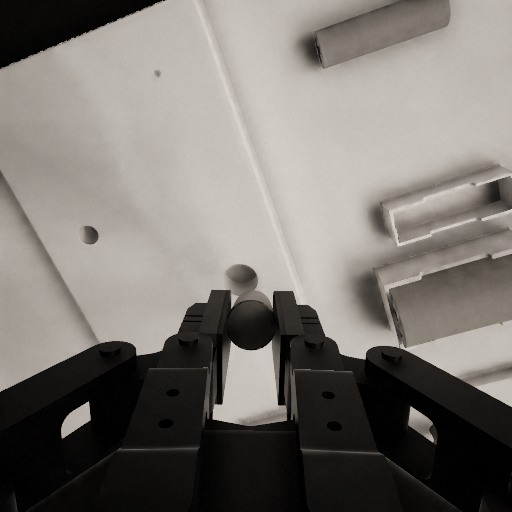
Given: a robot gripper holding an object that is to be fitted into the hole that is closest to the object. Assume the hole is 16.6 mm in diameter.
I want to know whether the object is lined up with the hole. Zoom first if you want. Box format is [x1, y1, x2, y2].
[100, 210, 370, 480]
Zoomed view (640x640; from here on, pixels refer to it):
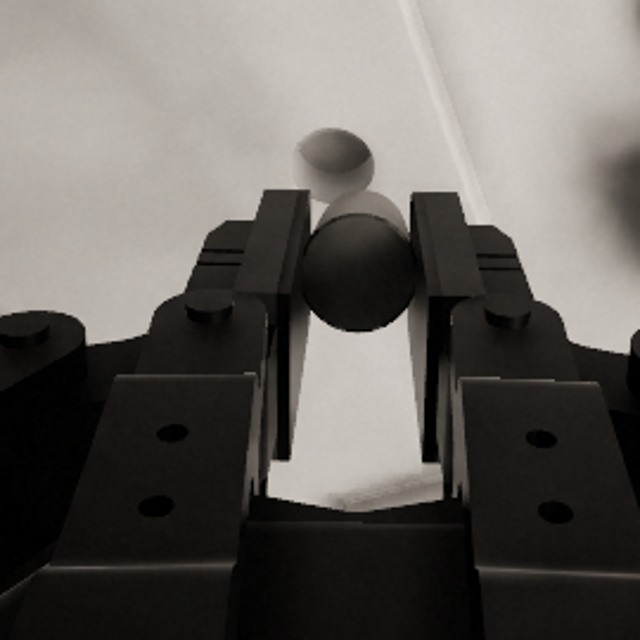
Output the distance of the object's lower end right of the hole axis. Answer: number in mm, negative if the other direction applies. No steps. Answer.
6.9
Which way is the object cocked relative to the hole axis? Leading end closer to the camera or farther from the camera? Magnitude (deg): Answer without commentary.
24 degrees farther
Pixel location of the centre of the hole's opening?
(331, 166)
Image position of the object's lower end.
(362, 234)
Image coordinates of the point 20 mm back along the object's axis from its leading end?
(361, 247)
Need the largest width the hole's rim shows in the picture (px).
84
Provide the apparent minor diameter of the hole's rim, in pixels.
74
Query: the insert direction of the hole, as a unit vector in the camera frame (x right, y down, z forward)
[0.02, -0.40, 0.92]
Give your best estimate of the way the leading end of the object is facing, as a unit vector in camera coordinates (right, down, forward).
[0.00, 0.01, 1.00]
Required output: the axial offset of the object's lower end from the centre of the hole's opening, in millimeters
26.0
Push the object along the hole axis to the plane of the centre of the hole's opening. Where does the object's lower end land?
(366, 169)
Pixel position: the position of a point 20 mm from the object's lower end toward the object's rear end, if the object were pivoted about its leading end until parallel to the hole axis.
(358, 297)
